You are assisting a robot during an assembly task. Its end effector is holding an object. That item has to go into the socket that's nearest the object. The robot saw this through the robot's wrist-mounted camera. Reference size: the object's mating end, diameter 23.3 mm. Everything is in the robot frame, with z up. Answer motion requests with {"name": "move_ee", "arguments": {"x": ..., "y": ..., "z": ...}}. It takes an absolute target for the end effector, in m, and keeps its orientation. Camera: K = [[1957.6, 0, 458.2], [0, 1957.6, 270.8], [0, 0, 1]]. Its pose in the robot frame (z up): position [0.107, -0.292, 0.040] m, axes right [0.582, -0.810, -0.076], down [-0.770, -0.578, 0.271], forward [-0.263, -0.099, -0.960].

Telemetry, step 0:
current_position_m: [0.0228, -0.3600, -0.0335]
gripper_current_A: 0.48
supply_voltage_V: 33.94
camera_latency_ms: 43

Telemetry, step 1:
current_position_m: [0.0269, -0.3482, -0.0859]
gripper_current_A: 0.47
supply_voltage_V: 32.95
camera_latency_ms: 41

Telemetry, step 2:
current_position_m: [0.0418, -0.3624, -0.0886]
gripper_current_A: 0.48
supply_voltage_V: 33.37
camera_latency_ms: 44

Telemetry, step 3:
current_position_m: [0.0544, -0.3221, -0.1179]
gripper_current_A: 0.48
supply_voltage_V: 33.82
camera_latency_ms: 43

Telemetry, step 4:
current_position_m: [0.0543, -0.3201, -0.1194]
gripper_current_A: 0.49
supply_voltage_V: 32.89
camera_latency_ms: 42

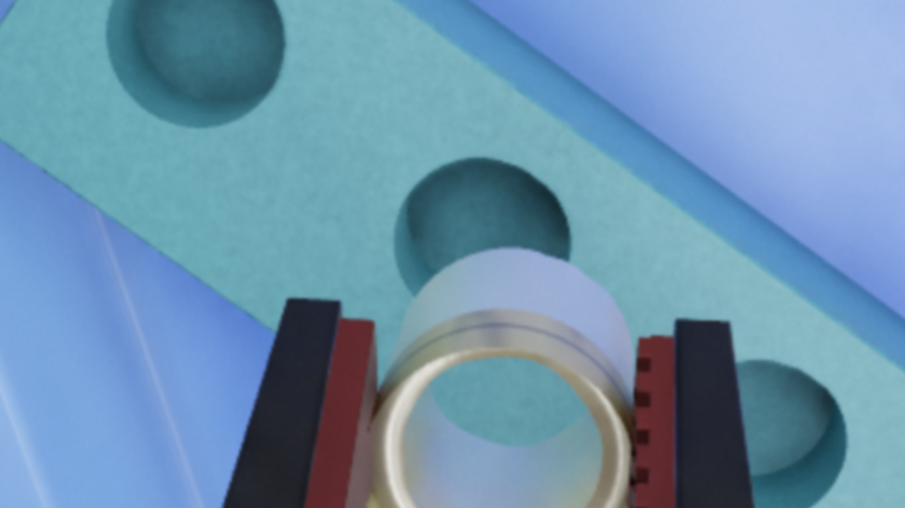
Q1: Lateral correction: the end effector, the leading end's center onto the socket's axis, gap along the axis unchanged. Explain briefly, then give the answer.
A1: Now at [0.0543, -0.3201, -0.1194]
Move by [-0.0104, 0.0021, 0.0000]
x: 0.0543 - 0.0104 = 0.0439
y: -0.3201 + 0.0021 = -0.3180
z: -0.1194 + 0.0000 = -0.1194
=> {"name": "move_ee", "arguments": {"x": 0.0439, "y": -0.3180, "z": -0.1194}}
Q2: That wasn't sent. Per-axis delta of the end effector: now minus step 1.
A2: [0.0274, 0.0281, -0.0335]
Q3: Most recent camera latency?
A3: 42 ms
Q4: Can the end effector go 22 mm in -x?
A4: {"name": "move_ee", "arguments": {"x": 0.0323, "y": -0.3201, "z": -0.1194}}
